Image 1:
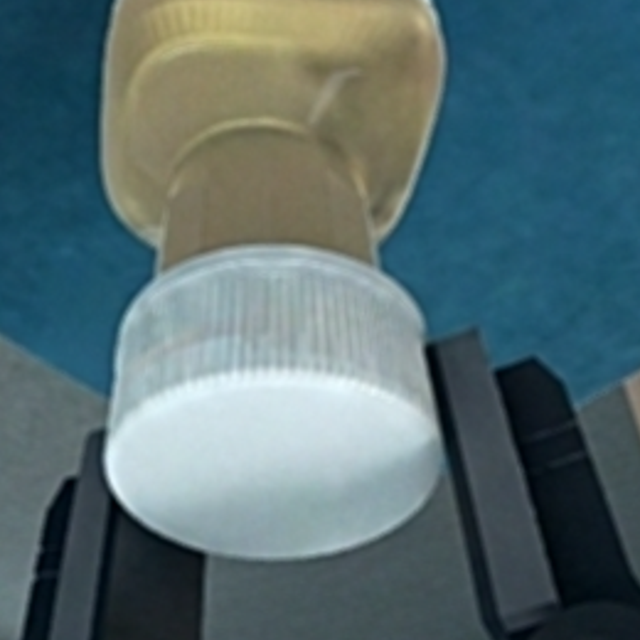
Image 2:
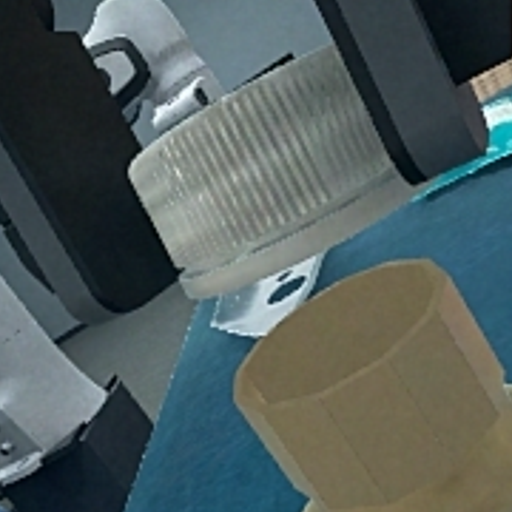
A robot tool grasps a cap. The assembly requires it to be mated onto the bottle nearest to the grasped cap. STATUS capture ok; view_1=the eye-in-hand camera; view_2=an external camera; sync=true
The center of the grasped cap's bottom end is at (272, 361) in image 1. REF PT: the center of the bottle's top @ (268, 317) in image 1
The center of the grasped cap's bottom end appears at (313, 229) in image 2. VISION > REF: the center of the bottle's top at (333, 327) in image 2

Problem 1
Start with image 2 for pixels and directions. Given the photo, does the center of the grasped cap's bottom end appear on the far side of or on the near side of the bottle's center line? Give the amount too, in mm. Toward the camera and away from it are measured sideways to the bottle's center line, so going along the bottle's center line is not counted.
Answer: Far side, 4 mm
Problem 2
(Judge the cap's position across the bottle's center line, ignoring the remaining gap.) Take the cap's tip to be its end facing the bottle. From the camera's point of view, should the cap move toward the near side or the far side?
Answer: Toward the near side.
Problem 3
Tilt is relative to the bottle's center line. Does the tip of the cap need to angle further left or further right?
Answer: Further right
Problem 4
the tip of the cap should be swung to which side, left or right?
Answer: right
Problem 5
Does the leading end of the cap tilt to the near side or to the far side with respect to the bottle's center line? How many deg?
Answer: Near side, 5°
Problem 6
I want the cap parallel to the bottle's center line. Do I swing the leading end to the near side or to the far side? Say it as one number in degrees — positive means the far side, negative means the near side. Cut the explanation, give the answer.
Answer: 5
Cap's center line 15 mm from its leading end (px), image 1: (274, 459)
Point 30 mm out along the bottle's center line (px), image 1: (271, 514)
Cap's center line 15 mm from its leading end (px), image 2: (261, 129)
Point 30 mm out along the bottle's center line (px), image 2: (208, 133)
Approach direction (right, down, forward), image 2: [0.54, 0.82, 0.20]
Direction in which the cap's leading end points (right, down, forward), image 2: [0.47, 0.87, 0.13]
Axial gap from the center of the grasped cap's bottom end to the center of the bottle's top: 12 mm
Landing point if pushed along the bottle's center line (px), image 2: (357, 300)
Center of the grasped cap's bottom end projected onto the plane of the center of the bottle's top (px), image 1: (271, 289)
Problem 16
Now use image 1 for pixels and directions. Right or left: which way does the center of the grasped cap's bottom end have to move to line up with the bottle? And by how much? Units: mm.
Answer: 0 mm
